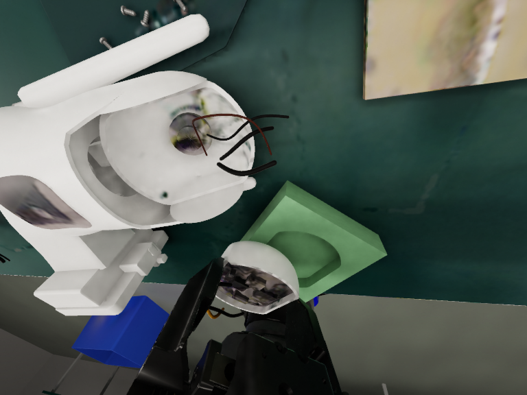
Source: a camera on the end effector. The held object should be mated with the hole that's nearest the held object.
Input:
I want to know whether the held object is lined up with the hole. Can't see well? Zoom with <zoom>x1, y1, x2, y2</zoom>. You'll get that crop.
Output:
<zoom>140, 115, 420, 395</zoom>
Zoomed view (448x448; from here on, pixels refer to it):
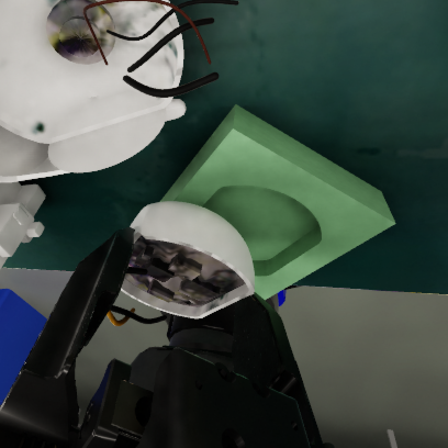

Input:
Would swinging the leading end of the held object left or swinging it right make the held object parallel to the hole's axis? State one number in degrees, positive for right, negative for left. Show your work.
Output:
Leading end at (187, 234)
50 mm back along its center line: (161, 329)
If it were straight, that would be at (166, 327)
The difference has a component of 5.6 px left
At about 2.2 px/mm, that's 5.6 / 2.2 = 2.5 mm
Its tail end leans asin(2.5 / 50) = 3° that way, so its leading end points right
=> -3

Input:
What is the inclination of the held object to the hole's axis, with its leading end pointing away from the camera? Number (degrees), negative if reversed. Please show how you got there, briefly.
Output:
If it were straight, the held object would be seen about 54° from end-on
It's seen about 59° from end-on
Its tail end leans 59 - 54 = 5° farther from the camera, so its leading end points closer to the camera
=> -5

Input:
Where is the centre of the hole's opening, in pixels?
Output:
(247, 236)

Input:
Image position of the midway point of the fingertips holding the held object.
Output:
(186, 259)

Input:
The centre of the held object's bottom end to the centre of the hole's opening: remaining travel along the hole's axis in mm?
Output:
5.9 mm

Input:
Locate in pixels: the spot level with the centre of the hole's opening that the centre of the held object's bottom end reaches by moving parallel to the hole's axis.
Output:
(189, 226)
